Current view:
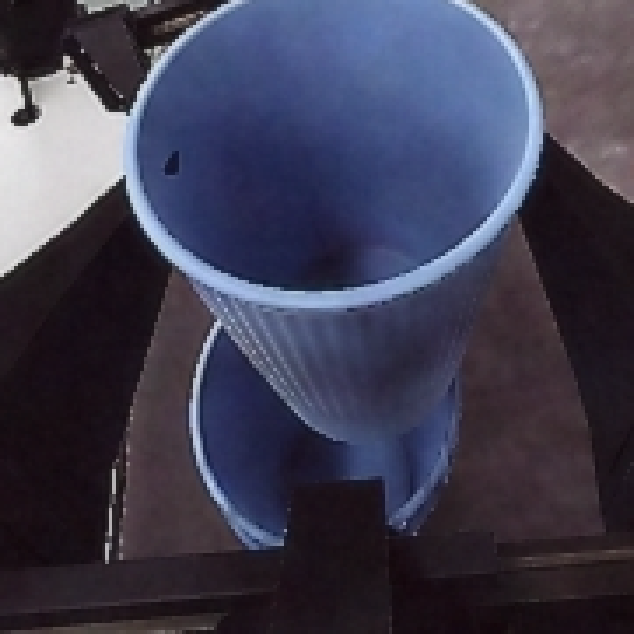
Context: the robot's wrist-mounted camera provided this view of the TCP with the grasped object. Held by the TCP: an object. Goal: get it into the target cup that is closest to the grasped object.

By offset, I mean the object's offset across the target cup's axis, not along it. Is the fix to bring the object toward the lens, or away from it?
Toward the lens, 3.2 mm.
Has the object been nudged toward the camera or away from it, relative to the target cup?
Away from it
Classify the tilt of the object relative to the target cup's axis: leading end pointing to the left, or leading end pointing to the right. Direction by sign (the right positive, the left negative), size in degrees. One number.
0.9
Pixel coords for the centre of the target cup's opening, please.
(327, 376)
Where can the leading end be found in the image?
(366, 334)
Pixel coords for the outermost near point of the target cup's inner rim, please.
(347, 539)
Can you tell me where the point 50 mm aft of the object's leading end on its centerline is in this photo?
(354, 246)
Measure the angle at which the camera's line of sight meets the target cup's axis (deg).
20.6°
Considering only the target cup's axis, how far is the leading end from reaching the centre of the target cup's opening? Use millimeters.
Hard to tell at this size: probably 6 to 31 mm. A closer look would settle it.
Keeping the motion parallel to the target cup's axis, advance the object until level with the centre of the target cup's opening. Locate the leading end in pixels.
(368, 355)
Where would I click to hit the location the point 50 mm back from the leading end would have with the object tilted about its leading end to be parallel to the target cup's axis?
(357, 247)
